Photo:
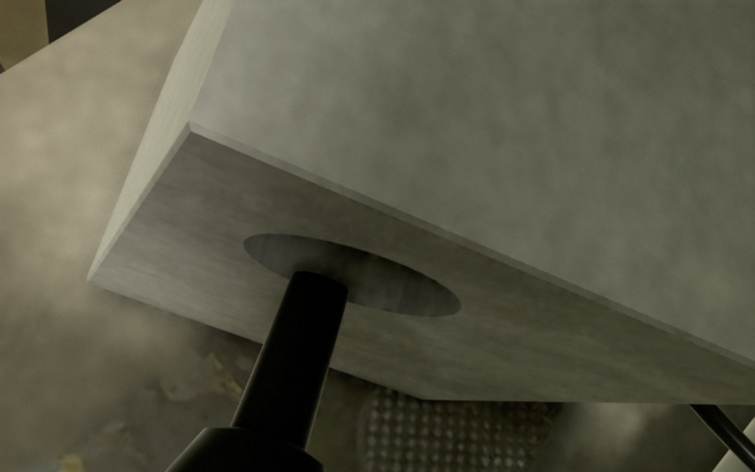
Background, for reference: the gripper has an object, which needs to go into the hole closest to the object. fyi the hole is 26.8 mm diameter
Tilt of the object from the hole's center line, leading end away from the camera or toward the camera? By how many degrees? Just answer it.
Away, 6°

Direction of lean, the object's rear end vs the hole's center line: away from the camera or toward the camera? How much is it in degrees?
Toward, 6°

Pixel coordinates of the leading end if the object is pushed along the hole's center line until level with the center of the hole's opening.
[324, 271]

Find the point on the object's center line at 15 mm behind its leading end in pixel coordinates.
[279, 405]

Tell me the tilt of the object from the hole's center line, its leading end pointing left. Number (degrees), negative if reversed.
-1

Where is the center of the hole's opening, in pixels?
[351, 278]

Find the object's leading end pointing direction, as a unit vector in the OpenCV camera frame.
[0.28, -0.88, 0.39]

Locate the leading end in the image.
[320, 284]

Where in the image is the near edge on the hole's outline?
[362, 250]

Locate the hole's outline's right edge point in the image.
[459, 311]
